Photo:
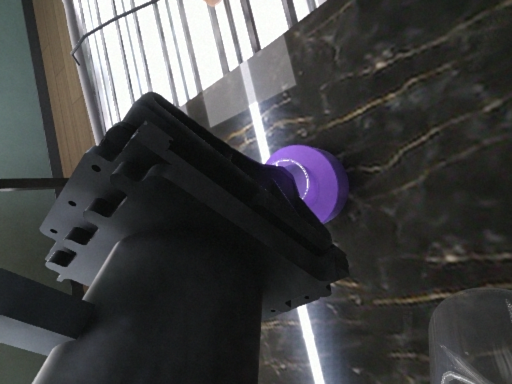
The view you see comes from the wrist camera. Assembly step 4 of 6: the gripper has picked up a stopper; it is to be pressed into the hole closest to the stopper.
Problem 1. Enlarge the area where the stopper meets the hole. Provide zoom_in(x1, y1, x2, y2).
zoom_in(220, 110, 350, 240)
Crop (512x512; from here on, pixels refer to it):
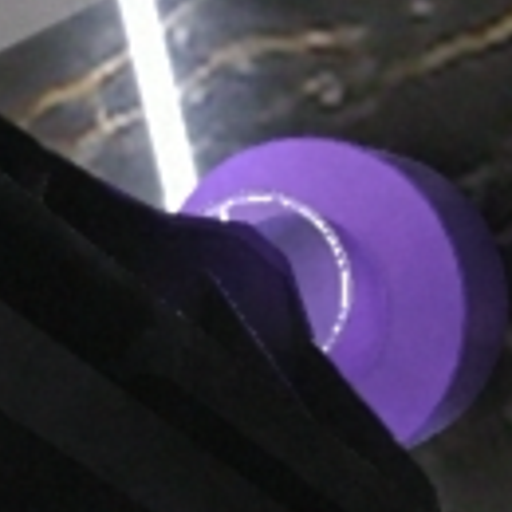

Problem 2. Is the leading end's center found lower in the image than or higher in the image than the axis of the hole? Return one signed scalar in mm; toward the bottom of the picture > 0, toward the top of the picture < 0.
-5.4

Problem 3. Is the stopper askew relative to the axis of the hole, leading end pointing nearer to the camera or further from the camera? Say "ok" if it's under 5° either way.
ok

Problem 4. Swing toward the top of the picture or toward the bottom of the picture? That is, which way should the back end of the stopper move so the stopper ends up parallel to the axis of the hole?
up

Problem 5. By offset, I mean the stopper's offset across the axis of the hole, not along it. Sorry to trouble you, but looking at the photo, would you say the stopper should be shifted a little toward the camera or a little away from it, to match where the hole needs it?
toward
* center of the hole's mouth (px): (293, 309)
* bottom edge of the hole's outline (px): (302, 405)
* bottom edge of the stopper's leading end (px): (277, 378)
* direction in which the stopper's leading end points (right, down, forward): [0.51, -0.19, 0.84]
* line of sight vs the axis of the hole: 24°
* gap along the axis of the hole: 5.2 mm
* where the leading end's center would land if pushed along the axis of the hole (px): (274, 284)
